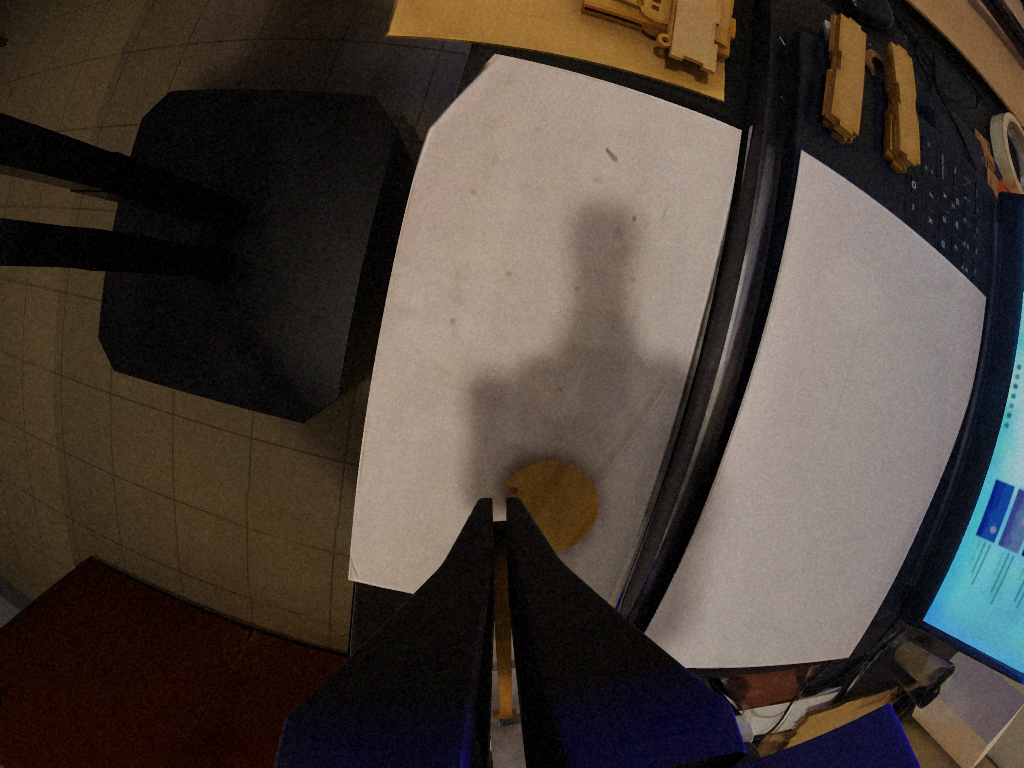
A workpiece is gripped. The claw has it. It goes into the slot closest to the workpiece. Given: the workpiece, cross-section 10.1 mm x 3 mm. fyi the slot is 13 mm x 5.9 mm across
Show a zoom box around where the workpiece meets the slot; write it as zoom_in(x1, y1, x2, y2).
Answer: zoom_in(440, 640, 540, 740)
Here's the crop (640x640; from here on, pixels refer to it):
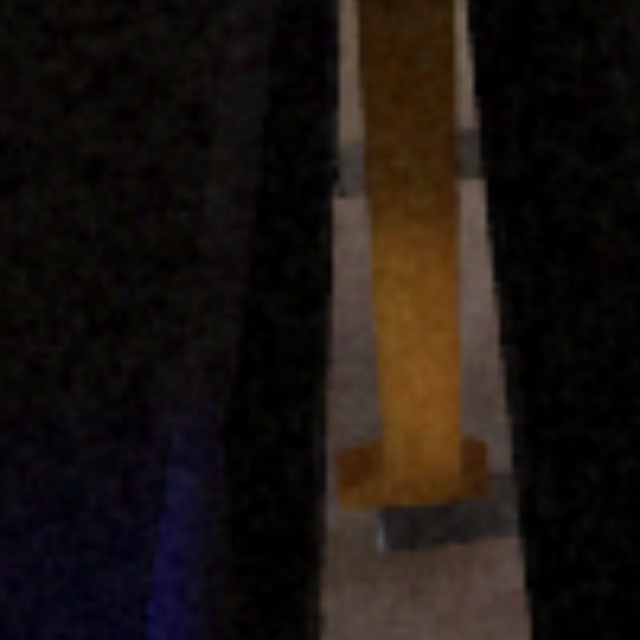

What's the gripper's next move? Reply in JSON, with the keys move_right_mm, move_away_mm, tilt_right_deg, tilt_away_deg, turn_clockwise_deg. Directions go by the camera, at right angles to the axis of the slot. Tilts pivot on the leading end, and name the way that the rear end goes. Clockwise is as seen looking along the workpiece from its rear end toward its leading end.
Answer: {"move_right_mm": 3.5, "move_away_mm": -0.4, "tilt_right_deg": -3, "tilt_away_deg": 14, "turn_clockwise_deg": -1}
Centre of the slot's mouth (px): (473, 508)
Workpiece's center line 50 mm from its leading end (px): (397, 117)
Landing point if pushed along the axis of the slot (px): (420, 512)
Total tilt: 15°
